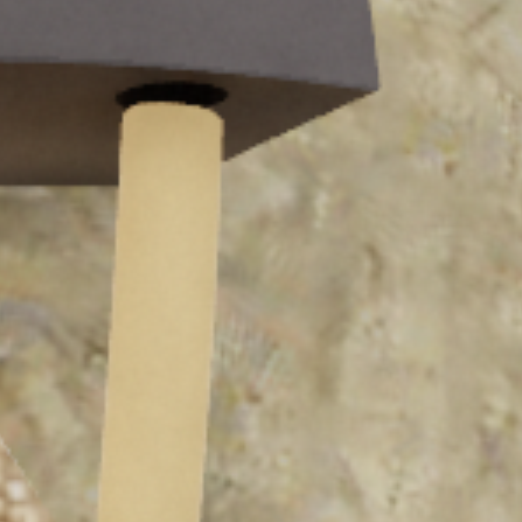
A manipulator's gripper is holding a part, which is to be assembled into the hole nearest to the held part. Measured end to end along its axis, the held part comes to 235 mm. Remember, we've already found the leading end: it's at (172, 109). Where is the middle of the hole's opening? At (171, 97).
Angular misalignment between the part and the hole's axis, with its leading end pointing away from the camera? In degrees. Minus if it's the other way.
-4.9
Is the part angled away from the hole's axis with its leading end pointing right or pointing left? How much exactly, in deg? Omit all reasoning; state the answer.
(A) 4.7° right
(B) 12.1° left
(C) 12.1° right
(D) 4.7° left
A
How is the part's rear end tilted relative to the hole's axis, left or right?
Left
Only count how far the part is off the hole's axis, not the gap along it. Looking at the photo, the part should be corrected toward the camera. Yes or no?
Yes
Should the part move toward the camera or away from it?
toward
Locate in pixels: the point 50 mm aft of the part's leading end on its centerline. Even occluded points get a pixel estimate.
(166, 452)
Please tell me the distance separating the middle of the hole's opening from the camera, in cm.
15.3 cm
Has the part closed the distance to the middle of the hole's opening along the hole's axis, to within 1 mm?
Yes
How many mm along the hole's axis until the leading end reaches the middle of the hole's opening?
0.8 mm
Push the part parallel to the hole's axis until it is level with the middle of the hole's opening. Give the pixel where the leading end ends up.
(171, 104)
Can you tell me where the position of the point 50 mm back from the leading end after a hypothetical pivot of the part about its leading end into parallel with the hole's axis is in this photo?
(194, 455)
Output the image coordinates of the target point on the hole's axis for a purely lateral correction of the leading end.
(171, 102)
